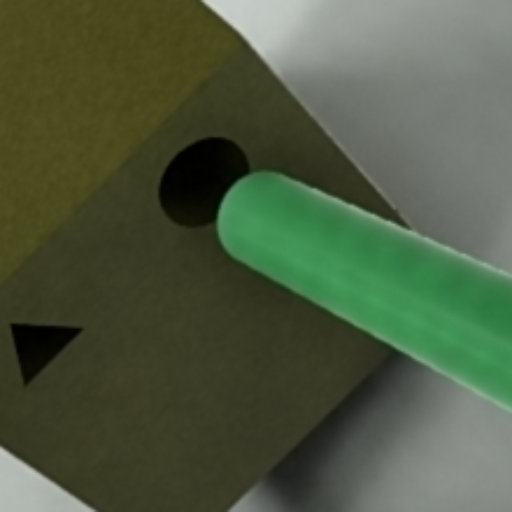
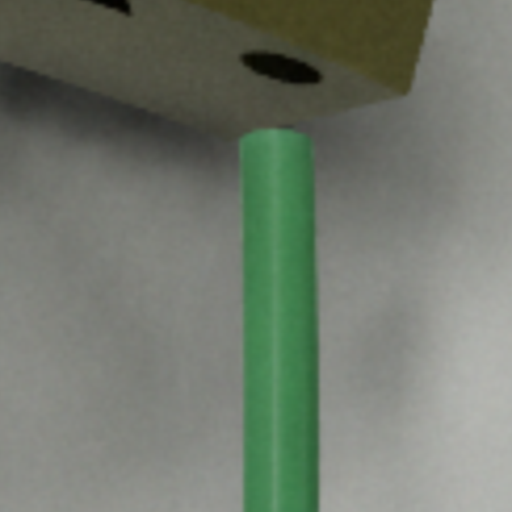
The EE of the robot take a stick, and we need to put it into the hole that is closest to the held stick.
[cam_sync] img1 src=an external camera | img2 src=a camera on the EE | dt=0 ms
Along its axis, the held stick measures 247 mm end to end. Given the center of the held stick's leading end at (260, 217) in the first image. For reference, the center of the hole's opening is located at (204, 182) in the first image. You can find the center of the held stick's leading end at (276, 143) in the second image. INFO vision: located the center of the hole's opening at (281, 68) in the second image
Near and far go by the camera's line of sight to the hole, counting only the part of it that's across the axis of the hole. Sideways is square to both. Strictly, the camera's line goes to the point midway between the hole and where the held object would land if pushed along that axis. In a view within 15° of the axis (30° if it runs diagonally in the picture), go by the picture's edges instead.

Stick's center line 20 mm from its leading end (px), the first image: (393, 284)
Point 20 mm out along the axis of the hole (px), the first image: (322, 304)
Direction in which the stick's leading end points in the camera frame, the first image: [-0.41, -0.25, 0.87]
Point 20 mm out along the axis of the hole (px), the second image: (236, 226)
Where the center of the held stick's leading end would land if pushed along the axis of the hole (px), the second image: (296, 71)
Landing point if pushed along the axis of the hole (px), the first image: (208, 165)

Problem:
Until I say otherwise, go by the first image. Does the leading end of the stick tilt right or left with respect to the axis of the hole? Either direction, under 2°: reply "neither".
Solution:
Left

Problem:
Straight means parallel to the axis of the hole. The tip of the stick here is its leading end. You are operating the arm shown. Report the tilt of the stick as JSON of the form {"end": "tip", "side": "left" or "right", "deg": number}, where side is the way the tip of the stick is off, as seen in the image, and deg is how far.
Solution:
{"end": "tip", "side": "left", "deg": 9.8}

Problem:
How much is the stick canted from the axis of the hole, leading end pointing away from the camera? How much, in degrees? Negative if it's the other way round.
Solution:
12.8

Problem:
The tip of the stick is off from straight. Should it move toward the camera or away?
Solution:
toward

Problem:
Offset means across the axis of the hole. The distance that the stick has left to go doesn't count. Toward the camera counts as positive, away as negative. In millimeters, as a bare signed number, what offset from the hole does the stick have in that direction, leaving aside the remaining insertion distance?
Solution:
1

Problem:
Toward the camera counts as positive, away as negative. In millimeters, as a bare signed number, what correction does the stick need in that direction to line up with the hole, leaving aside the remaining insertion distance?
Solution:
-1
